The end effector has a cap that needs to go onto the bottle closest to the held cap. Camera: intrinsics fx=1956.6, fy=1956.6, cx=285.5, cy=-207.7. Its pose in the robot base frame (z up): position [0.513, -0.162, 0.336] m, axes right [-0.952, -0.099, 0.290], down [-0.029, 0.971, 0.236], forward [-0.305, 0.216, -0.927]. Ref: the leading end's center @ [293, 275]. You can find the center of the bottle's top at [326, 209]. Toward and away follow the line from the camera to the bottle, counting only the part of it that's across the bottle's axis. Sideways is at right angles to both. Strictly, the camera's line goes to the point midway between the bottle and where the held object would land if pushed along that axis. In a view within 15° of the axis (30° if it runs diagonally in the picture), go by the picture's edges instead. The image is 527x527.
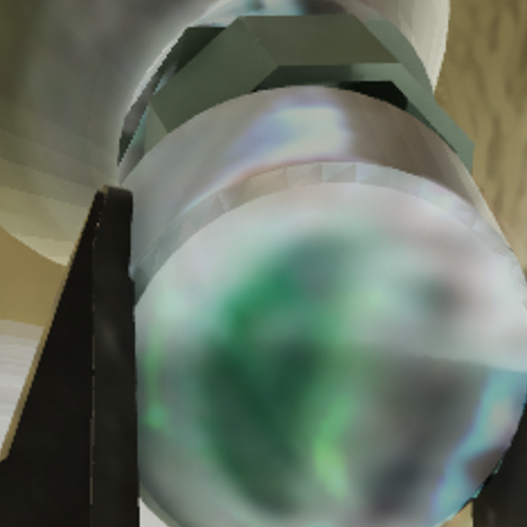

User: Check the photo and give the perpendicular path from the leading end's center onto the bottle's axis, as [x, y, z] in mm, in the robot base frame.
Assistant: [-4.1, -2.5, 0.0]
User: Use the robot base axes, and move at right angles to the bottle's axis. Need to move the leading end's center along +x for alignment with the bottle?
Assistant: no
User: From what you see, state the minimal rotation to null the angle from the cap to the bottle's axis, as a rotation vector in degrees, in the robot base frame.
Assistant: [1, -8, 0]
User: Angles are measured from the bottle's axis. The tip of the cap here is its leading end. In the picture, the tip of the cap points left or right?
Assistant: right
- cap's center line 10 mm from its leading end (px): [315, 347]
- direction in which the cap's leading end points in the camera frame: [-0.15, -0.25, 0.96]
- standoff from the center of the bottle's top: 5 mm
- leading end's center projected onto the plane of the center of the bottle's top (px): [272, 242]
